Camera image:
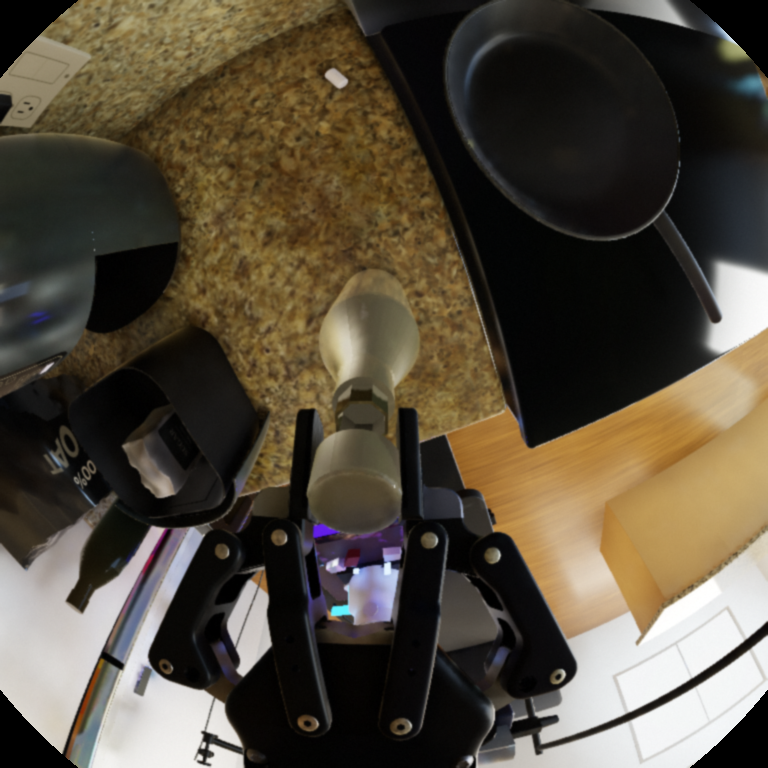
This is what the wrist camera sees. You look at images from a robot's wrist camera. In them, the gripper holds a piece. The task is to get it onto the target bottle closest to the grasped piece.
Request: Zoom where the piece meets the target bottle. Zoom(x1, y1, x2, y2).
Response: zoom(260, 370, 450, 560)
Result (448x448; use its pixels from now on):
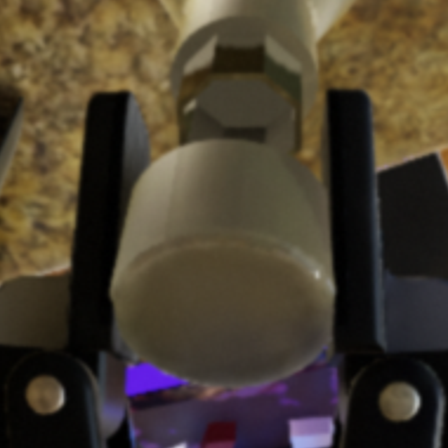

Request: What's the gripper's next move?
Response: Shift the piece 5 mm away from the viewer. Then push it straight on.
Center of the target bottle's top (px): (239, 128)
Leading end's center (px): (230, 225)
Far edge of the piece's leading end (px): (224, 298)
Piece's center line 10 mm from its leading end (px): (226, 270)
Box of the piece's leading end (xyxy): [128, 139, 334, 298]
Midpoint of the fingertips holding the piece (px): (231, 113)
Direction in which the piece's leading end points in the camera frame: [-0.01, -0.43, 0.90]
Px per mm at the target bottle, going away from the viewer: 4.5
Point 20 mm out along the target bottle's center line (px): (234, 192)
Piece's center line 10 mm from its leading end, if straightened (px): (226, 270)
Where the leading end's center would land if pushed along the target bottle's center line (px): (241, 105)
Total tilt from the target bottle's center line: 0.1 degrees
